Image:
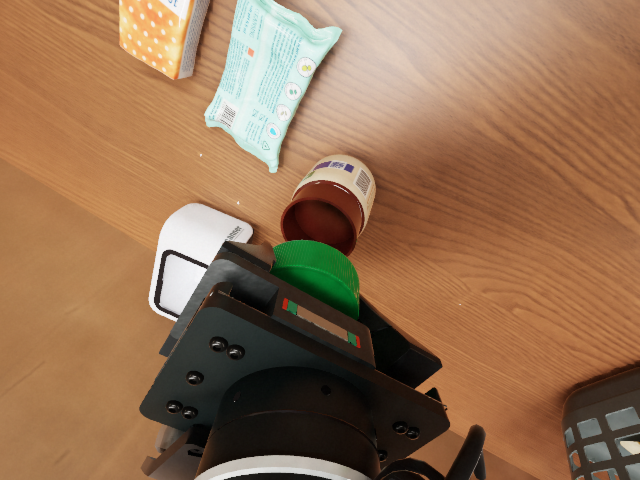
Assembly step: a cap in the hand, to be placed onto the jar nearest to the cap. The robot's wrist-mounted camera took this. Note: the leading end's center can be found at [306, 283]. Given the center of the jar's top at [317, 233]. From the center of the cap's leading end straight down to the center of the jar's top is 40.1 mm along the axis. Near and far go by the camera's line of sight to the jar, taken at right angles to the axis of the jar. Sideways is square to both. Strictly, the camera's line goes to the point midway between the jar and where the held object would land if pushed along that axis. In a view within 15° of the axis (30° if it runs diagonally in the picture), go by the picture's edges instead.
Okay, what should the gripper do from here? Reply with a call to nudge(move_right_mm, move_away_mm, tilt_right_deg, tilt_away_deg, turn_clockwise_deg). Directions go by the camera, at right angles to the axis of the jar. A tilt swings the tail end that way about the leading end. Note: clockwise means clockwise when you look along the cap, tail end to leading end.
nudge(-8.8, -9.4, -9, 7, 0)
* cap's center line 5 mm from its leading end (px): [305, 288]
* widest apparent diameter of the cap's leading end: 105 px
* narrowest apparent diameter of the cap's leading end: 79 px
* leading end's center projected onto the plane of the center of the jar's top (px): [323, 246]
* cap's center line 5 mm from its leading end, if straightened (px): [304, 288]
